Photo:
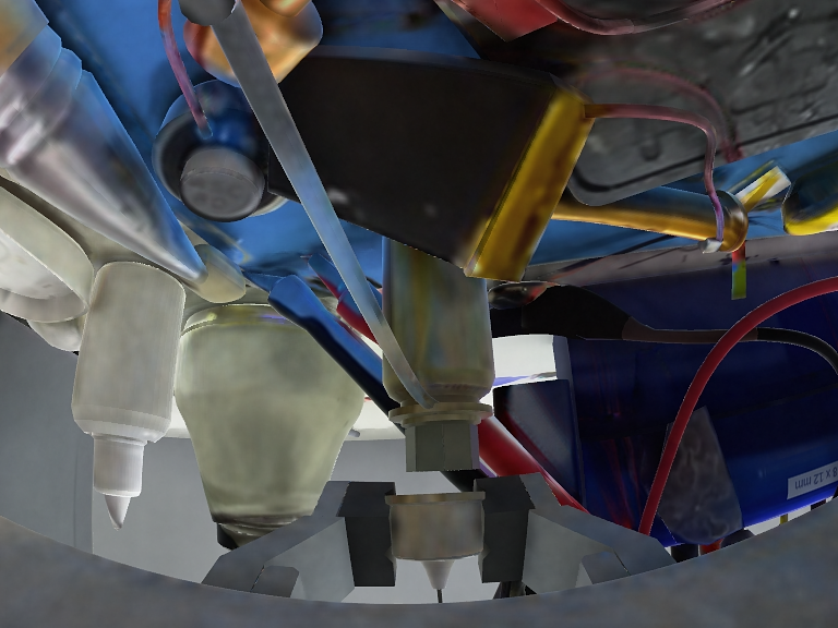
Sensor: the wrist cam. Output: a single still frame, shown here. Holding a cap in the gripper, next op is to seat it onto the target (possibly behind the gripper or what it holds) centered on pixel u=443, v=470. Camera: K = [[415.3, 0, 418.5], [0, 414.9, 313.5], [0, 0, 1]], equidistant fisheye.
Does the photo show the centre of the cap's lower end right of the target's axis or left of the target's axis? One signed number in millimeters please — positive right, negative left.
-1.8

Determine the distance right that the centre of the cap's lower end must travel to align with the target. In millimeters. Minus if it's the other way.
1.8

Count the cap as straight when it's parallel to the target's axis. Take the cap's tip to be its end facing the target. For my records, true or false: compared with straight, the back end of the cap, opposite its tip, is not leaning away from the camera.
True

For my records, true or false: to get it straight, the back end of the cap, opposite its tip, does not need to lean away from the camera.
False
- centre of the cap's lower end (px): (434, 494)
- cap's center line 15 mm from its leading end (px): (438, 567)
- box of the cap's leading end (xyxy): [385, 491, 484, 496]
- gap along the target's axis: 4.8 mm
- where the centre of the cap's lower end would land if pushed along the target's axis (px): (433, 471)
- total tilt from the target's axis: 4°
